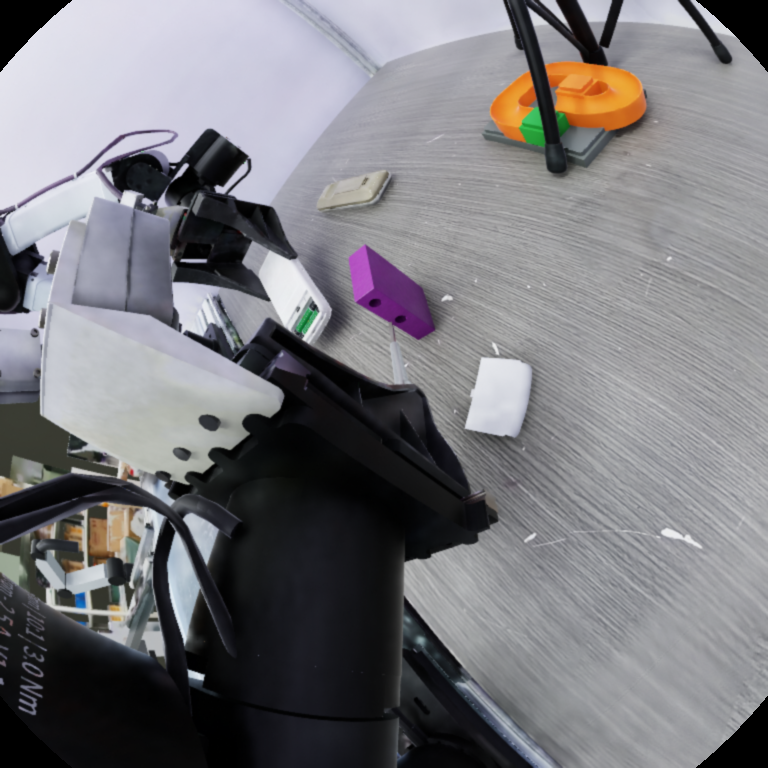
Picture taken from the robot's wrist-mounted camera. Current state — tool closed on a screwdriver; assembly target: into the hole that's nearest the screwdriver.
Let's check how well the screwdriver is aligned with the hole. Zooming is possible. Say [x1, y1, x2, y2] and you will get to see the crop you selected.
[330, 270, 430, 370]
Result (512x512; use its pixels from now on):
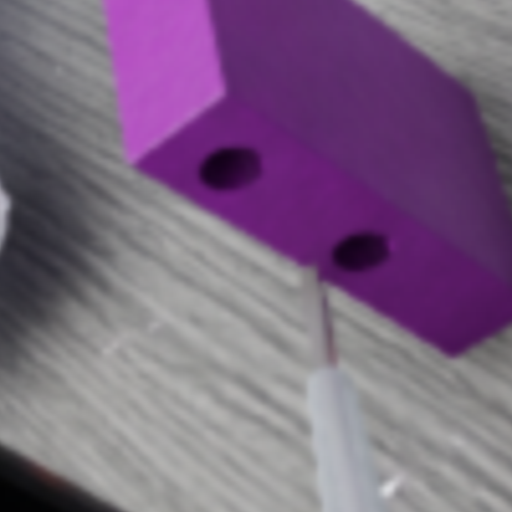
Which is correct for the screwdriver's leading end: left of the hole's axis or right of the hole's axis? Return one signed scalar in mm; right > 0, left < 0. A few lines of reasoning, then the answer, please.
Leading end at [307, 270], hole at [361, 252]
Gap along the axis ≈ 0.9 mm
Pushed straight in, it lands at [306, 265]
Its miss has a component of 56.8 px left
Scale that way ≈ 7.11 px/mm
Offset = 56.8 / 7.11 = 8.0 mm
Answer: -8.0
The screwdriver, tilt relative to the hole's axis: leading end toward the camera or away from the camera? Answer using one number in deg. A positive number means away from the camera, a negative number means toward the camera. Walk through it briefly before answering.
If it were straight, the screwdriver would be seen about 53° from end-on
It's seen about 40° from end-on
Its rear end leans 53 - 40 = 13° toward the camera, so its leading end points away from the camera
Answer: 13
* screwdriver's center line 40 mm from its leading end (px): [347, 474]
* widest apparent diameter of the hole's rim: 61 px
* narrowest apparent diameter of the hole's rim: 37 px
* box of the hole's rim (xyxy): [331, 232, 391, 271]
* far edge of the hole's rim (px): [365, 270]
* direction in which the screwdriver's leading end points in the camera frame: [-0.11, -0.76, 0.64]
